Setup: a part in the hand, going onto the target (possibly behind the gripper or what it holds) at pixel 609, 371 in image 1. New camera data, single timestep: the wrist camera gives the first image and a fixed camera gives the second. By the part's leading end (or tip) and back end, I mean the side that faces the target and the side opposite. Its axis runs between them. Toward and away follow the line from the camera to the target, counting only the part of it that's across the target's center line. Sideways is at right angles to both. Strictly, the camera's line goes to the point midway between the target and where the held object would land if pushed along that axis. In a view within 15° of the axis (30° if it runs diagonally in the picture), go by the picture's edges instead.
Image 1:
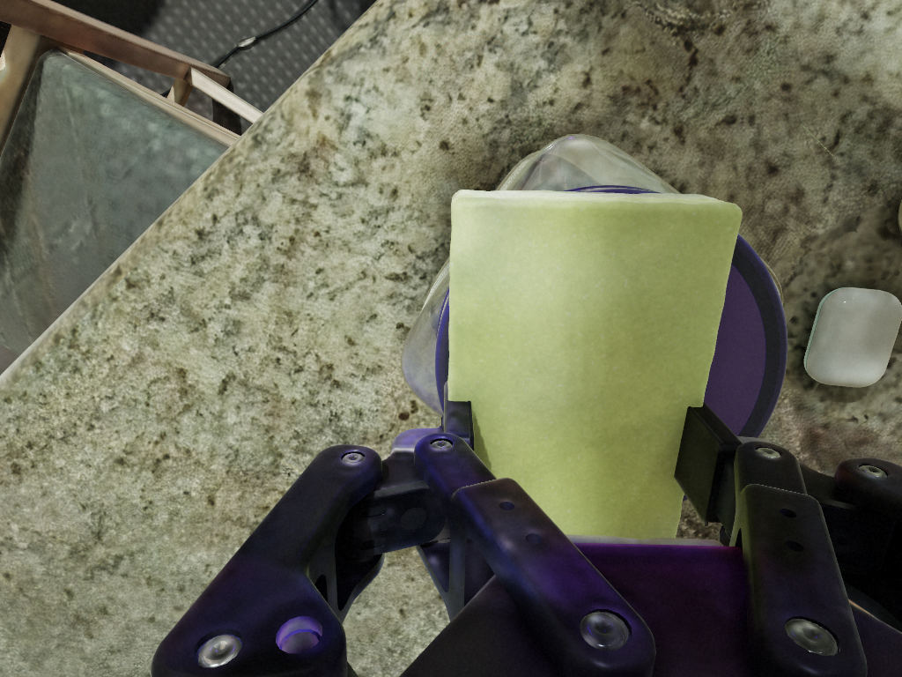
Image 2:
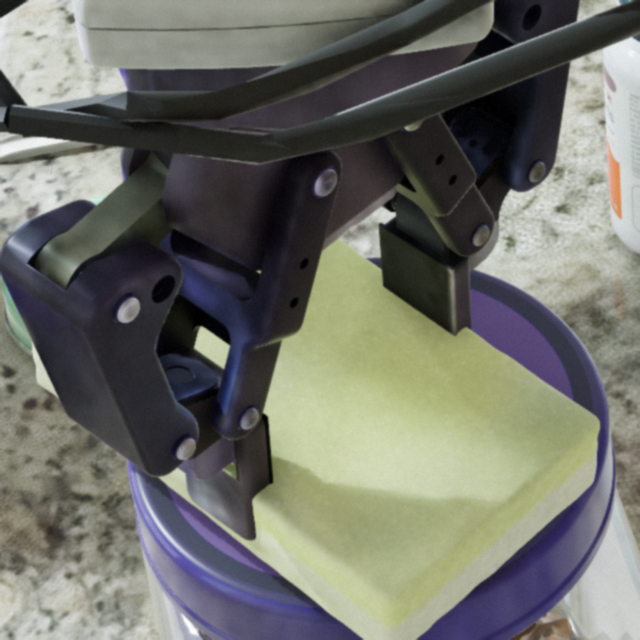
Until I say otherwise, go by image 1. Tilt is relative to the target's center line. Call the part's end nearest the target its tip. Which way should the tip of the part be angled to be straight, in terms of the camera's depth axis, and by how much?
Away from the camera, 5.8°

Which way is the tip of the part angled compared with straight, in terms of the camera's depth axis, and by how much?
Toward the camera, 5.8°

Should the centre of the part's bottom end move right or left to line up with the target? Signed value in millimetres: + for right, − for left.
+15

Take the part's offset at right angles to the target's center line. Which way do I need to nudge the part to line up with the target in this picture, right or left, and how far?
Right, 15 mm

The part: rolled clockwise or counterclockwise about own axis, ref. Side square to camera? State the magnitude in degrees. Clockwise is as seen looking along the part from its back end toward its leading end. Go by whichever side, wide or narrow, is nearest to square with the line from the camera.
23.0 degrees clockwise
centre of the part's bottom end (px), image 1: (561, 385)
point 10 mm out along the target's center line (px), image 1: (616, 381)
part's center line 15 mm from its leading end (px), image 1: (570, 408)
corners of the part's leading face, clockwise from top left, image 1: (451, 188), (709, 192), (646, 539), (446, 533)
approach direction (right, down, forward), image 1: [0.05, -0.27, 0.96]
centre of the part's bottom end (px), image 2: (310, 429)
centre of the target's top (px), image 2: (365, 420)
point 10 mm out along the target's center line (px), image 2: (360, 392)
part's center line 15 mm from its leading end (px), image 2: (308, 387)
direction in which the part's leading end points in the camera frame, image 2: [0.02, 0.67, 0.74]
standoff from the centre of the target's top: 12 mm
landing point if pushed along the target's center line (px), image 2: (316, 465)
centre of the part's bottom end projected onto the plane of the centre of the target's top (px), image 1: (555, 371)

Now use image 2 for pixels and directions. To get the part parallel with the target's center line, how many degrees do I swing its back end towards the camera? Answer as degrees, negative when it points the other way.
-3.3

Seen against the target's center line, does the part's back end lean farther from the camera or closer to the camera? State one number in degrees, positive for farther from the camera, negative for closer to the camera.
-3.3

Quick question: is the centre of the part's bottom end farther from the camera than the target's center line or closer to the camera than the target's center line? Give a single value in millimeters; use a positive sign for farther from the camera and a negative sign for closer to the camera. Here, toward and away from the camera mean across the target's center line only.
-11
